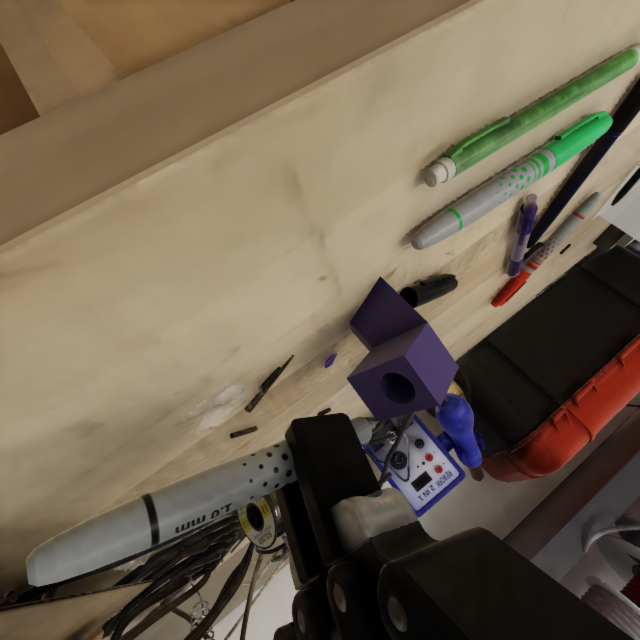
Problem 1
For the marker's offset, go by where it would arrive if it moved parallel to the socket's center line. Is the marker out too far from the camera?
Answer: Yes
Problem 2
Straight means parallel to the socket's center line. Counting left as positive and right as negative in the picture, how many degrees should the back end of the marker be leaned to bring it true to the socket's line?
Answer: -23°
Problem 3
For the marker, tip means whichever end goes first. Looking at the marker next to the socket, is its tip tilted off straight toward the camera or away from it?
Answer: Its tip is tilted off away from the camera.
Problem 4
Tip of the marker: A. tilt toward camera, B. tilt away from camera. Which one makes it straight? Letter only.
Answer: A
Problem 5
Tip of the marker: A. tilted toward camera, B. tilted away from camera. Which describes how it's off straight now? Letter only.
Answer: B
